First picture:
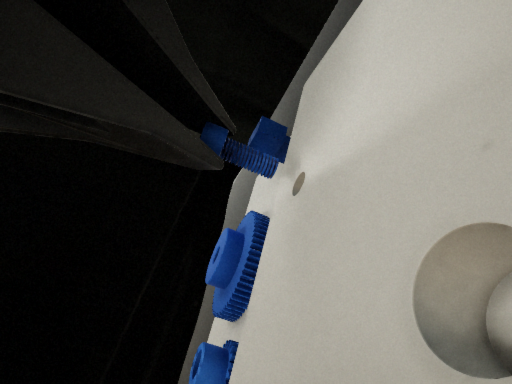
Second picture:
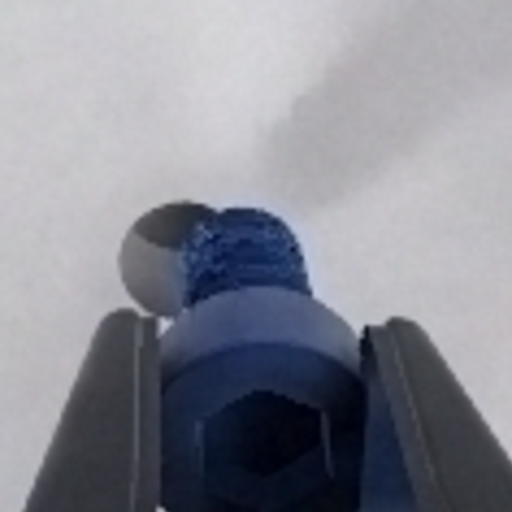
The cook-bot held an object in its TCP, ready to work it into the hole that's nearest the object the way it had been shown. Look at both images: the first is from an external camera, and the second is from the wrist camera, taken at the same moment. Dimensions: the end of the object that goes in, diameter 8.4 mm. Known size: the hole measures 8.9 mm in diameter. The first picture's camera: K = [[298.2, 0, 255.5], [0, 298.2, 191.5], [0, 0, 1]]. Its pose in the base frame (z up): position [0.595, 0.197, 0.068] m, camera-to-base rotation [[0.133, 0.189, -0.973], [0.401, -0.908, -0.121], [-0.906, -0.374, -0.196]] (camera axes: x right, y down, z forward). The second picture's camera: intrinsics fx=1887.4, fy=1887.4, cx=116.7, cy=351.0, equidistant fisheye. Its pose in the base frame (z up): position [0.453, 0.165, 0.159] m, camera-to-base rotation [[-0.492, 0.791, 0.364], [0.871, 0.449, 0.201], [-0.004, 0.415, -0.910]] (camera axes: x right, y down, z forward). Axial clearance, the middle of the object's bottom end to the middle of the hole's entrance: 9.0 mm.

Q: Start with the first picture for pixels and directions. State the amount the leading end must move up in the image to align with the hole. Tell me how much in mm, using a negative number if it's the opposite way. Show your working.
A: Leading end at (274, 169), hole at (298, 183)
Gap along the axis ≈ 9.0 mm
Pushed straight in, it lands at (296, 178)
Its miss has a component of 3.9 px up in the image
Scale that way ≈ 2.79 px/mm
Offset = 3.9 / 2.79 = 1.4 mm
Answer: -1.4
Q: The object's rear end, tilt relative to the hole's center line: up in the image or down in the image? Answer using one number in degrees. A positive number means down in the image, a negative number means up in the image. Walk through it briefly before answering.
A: Leading end at (274, 169)
20 mm back along its center line: (222, 147)
If it were straight, that would be at (222, 146)
The difference has a component of 1.3 px down in the image
At about 2.88 px/mm, that's 1.3 / 2.88 = 0.5 mm
Its rear end leans asin(0.5 / 20) = 1° that way, so its leading end points up in the image
Answer: +1
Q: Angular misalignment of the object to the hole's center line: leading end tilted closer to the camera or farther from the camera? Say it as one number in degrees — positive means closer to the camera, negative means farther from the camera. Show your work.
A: If it were straight, the object would be seen about 77° from end-on
It's seen about 78° from end-on
Its rear end leans 78 - 77 = 1° farther from the camera, so its leading end points closer to the camera
Answer: +1
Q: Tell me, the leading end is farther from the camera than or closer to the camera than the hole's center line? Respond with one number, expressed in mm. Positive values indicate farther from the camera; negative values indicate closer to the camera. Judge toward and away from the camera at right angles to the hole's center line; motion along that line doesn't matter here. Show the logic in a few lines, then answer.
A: The first picture: leading end at (274, 169), hole at (298, 183)
The second picture: leading end at (240, 263), hole at (183, 262)
Let g be the gap along the axis, d the offset away from the first picture's camera, and s the offset downward in the first picture
s ≈ -1.4 mm
In the first picture it looks 10.1 mm out along the axis: 0.95 g + 0.31 d = 10.1
In the second picture it looks 0.3 mm out along the axis: 0.37 g - 0.78 d - 0.5 s = 0.3
Solving: g = 9.1 mm, d = 4.8 mm
Answer: +4.8
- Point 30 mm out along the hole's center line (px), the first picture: (219, 149)
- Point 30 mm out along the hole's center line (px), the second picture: (198, 460)
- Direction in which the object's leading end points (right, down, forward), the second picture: [0.02, -0.40, 0.92]
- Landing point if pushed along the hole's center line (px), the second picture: (233, 215)
